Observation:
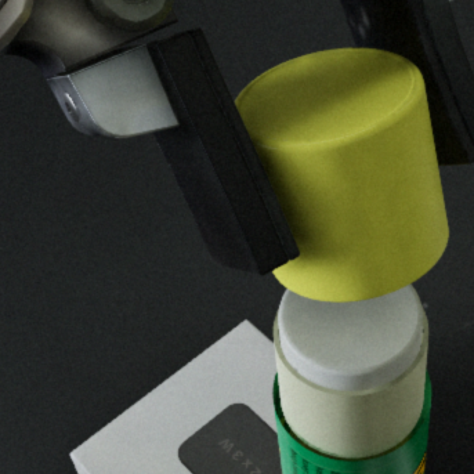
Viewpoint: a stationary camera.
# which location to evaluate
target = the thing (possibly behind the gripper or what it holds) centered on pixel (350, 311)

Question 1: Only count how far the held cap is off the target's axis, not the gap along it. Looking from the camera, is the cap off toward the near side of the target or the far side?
Far side
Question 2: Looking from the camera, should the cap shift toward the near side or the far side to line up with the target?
Near side
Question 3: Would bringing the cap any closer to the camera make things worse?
No
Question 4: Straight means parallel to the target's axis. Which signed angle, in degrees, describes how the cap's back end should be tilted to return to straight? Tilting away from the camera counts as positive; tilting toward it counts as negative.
-13°
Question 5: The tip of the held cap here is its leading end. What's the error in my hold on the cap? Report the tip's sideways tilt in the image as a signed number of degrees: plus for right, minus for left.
10°
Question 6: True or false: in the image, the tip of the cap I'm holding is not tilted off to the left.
True
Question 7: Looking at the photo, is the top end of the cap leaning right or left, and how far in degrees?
Left, 10°
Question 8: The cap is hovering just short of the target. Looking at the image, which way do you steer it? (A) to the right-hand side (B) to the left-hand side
B
